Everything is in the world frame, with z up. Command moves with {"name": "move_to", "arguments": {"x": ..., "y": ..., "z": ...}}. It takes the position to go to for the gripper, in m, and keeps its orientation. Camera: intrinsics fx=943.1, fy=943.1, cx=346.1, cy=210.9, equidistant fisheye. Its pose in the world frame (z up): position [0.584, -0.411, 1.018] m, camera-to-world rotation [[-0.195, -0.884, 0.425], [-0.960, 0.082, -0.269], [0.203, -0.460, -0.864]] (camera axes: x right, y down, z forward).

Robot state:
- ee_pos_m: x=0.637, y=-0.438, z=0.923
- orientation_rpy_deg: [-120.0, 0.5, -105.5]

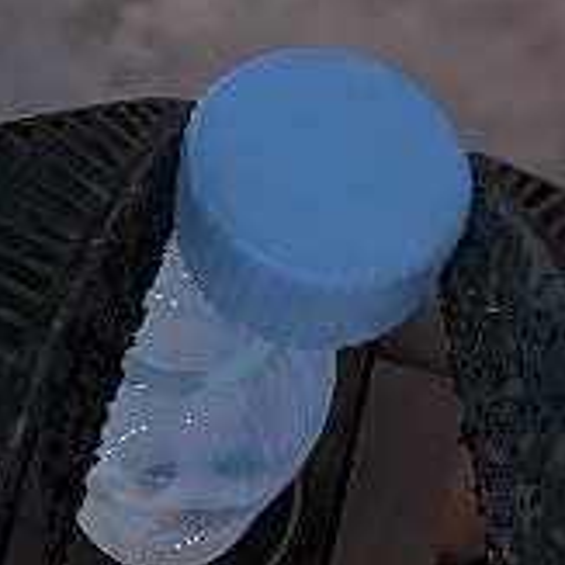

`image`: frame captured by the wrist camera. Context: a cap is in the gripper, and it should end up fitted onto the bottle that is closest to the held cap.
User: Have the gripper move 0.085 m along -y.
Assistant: {"name": "move_to", "arguments": {"x": 0.637, "y": -0.523, "z": 0.923}}
